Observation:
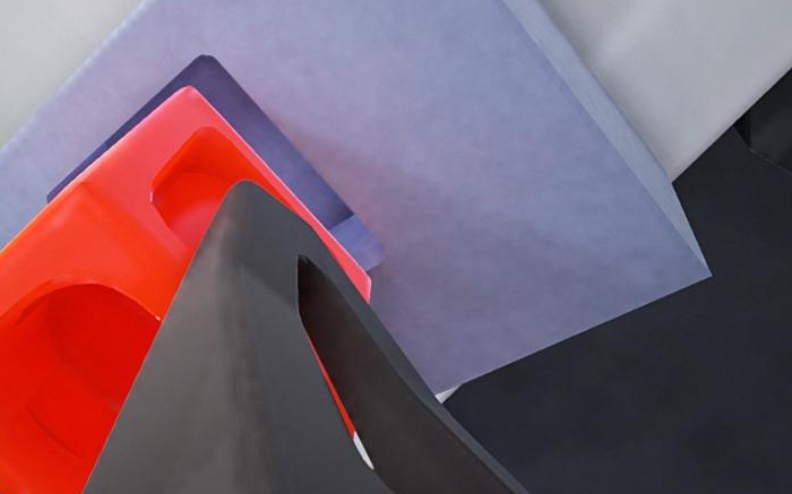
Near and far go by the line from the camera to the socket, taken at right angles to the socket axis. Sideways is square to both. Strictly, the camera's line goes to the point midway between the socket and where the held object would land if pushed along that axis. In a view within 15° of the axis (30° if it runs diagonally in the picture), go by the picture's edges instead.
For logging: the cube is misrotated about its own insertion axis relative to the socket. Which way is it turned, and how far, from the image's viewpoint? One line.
counterclockwise 2 degrees
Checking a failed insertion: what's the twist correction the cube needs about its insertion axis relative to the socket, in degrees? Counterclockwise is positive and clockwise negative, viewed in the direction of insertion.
-2°
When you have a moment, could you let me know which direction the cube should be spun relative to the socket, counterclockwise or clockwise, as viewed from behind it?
Clockwise
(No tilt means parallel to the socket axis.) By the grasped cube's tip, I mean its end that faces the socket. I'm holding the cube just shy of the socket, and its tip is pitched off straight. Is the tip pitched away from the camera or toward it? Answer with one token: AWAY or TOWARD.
AWAY
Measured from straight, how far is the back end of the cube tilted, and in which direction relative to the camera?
8°, toward the camera
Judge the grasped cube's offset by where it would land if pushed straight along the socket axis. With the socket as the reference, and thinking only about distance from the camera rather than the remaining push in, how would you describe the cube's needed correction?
Closer to the camera
